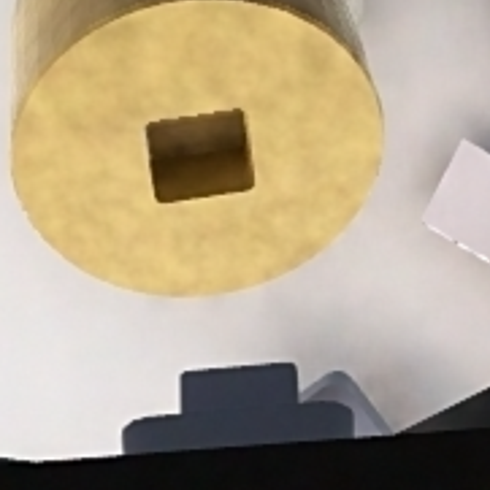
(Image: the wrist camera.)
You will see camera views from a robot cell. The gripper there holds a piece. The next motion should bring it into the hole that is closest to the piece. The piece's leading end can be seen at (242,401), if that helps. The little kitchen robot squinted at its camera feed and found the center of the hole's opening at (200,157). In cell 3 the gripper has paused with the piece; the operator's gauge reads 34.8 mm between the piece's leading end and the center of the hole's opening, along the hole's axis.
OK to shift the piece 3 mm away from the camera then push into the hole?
Not yet. Swing the piece's back end 5.2 degrees right and 8.7 degrees towards the camera, pivoting on its leading end. Then make that move, and guide it straight in.
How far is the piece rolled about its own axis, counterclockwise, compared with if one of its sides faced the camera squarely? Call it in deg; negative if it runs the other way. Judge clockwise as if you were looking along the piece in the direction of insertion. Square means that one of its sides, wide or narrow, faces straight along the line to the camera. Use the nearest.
3.1
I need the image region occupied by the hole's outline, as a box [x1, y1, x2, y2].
[141, 107, 256, 205]
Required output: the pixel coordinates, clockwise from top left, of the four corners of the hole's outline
(141,123), (246,107), (256,189), (155,205)
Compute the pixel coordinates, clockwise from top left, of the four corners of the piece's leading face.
(177,371), (296,360), (303,429), (190,439)
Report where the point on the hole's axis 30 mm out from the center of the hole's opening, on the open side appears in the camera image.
(237,388)
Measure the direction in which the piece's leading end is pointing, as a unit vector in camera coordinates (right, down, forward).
[-0.05, -0.68, 0.73]
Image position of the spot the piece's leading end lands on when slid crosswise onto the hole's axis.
(244,434)
